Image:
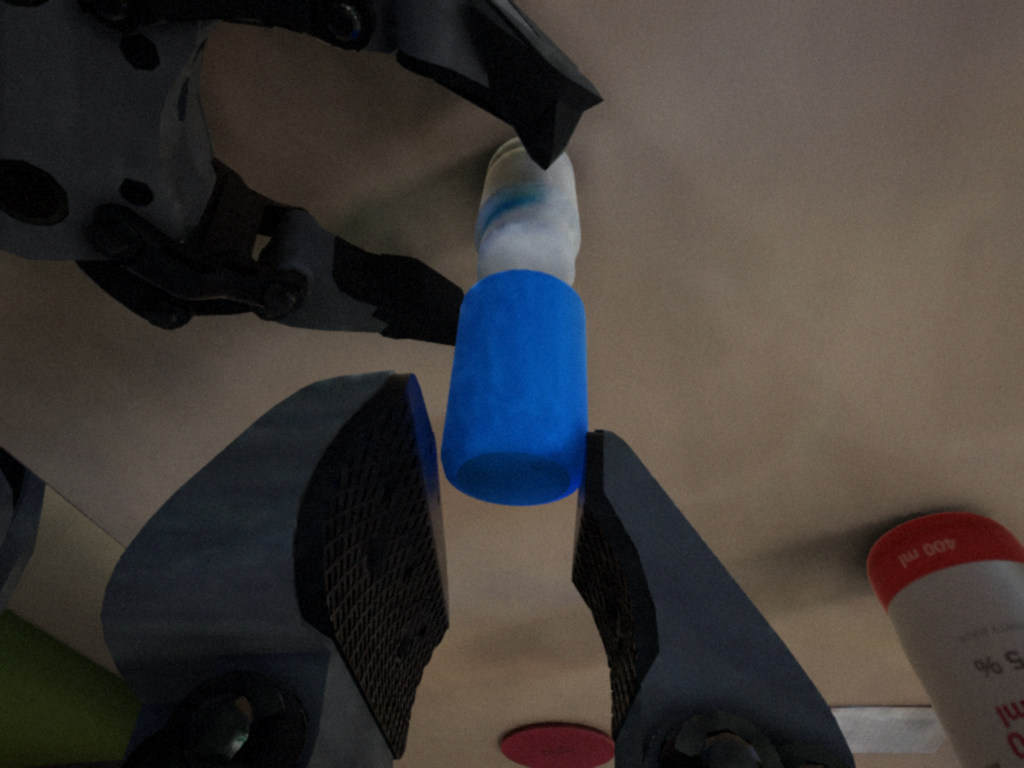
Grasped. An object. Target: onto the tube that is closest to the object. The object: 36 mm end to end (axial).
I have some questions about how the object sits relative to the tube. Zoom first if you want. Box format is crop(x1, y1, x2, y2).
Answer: crop(270, 120, 700, 550)
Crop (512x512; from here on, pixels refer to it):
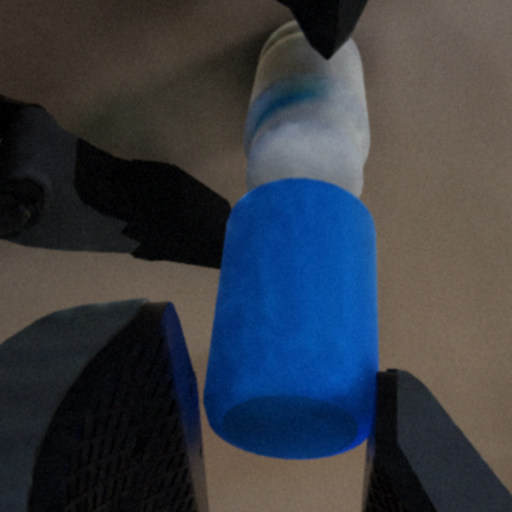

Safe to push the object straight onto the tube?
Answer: Not yet. Tilt the object's rear end 14° closer to the camera, pivoting on its leading end. Then push it straight on.

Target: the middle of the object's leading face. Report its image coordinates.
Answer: (300, 234)

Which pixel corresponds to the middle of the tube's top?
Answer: (304, 183)

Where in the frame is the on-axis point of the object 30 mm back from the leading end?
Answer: (291, 390)

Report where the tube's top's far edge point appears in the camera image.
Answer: (301, 234)

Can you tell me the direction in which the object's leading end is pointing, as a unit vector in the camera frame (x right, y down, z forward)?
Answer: [0.05, -0.80, 0.60]

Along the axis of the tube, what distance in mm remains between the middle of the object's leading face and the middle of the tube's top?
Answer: 16.8 mm

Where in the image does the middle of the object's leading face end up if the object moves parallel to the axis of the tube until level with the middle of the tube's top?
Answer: (303, 185)
